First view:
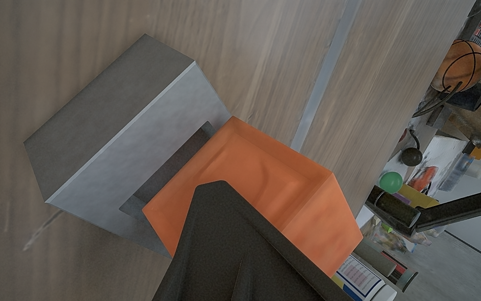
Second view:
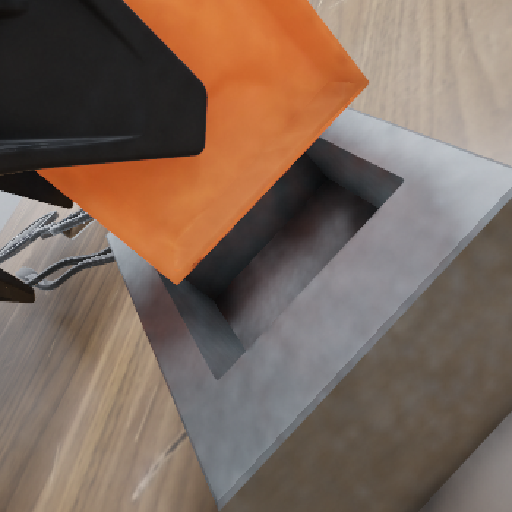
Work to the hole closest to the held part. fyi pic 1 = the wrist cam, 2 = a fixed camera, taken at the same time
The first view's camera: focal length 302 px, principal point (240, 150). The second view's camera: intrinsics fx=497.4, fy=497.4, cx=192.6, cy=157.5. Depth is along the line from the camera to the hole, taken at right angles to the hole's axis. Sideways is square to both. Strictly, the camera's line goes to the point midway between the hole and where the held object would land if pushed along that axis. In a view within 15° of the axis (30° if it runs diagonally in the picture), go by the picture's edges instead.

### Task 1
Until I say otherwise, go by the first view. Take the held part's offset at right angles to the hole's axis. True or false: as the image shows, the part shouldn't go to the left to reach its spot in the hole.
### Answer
False

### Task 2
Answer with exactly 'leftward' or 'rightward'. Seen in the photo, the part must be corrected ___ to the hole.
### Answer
leftward

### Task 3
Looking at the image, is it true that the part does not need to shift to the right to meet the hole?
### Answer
Yes

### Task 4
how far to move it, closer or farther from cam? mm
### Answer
farther, 4.6 mm

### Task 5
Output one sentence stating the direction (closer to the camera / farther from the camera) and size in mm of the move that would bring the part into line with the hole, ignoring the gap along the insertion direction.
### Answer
Move it 4.6 mm farther from the camera.

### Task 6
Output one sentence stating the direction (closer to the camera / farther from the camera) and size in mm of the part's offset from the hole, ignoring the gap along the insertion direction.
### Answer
The part is 4.6 mm closer to the camera.

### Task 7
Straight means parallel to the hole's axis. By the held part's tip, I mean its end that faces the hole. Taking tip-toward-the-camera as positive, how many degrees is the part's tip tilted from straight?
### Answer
-6 degrees

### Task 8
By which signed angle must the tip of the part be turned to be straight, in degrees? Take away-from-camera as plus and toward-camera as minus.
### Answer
-6°

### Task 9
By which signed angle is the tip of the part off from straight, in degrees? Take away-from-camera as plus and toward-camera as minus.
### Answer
+6°
